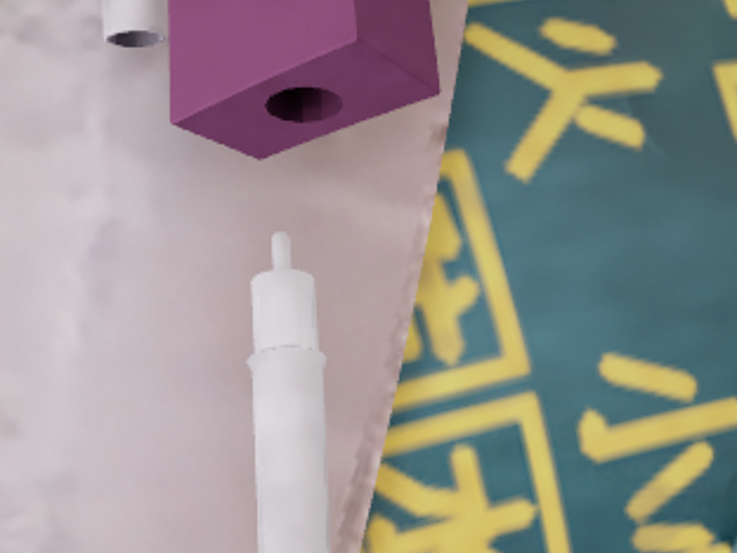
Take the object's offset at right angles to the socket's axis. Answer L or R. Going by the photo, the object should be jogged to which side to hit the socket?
R
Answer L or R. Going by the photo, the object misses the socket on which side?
L
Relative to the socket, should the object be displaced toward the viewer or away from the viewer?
Away from the viewer
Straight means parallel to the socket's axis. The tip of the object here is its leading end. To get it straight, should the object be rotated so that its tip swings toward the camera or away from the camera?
Toward the camera
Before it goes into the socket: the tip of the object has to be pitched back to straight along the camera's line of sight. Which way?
Toward the lens
